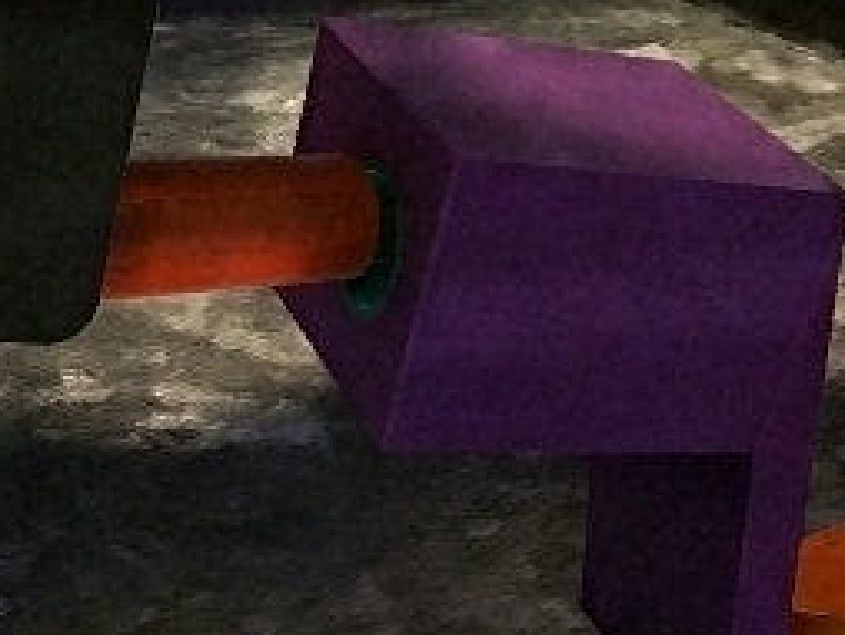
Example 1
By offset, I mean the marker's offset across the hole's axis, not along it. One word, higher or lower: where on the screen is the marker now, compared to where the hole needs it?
higher
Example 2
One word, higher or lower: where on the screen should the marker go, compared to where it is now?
lower
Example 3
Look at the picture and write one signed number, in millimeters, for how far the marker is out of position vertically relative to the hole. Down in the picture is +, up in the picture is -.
-1.8 mm
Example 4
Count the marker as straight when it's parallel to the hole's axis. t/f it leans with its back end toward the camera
true
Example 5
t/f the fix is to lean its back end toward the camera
false
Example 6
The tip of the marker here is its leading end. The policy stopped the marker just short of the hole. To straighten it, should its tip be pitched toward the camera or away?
Its tip should be pitched toward the camera.
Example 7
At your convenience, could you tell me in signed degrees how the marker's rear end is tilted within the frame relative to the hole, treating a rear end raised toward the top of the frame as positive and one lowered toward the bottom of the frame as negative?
-6°
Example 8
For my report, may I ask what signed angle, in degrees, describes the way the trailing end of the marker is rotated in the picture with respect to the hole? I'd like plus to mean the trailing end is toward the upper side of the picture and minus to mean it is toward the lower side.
-6°
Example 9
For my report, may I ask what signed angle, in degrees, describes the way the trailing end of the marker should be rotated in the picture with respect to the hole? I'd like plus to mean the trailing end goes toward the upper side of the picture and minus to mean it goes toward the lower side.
+6°
